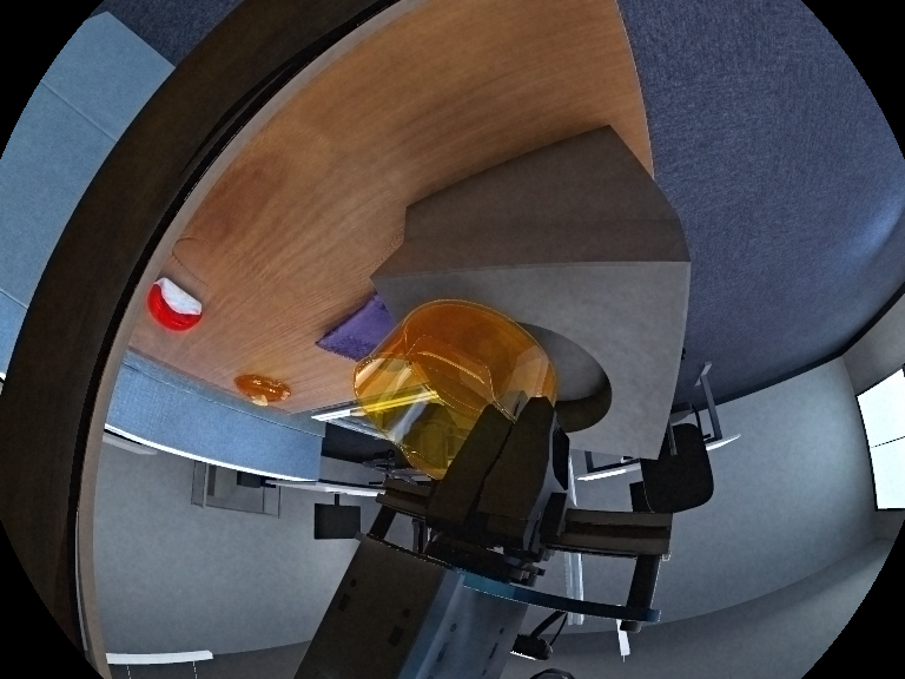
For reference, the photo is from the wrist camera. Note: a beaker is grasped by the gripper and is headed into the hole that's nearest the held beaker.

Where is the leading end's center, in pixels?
[475, 369]
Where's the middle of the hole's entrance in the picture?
[526, 386]
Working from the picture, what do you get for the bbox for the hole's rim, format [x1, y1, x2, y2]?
[448, 321, 612, 433]
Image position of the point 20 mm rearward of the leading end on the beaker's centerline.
[456, 400]
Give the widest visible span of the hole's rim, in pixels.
170 px
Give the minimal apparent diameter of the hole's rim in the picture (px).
101 px
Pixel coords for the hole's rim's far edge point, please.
[505, 421]
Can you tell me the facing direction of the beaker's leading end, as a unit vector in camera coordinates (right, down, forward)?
[0.45, -0.62, 0.64]
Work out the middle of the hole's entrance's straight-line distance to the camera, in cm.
16.3 cm
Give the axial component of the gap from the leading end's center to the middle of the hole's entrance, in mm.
4.7 mm
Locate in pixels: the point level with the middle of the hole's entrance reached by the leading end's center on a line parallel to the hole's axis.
[479, 361]
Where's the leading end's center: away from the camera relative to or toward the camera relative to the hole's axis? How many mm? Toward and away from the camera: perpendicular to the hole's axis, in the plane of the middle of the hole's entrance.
Toward, 2.8 mm
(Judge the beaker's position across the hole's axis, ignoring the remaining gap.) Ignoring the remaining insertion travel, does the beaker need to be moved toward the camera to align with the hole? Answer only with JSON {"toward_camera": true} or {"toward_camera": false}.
{"toward_camera": false}
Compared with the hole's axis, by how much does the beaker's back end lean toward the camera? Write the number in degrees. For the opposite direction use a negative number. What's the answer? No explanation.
4
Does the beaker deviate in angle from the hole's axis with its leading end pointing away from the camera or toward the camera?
Away
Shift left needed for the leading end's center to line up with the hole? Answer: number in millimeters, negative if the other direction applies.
-25.7
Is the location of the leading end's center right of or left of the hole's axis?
Left
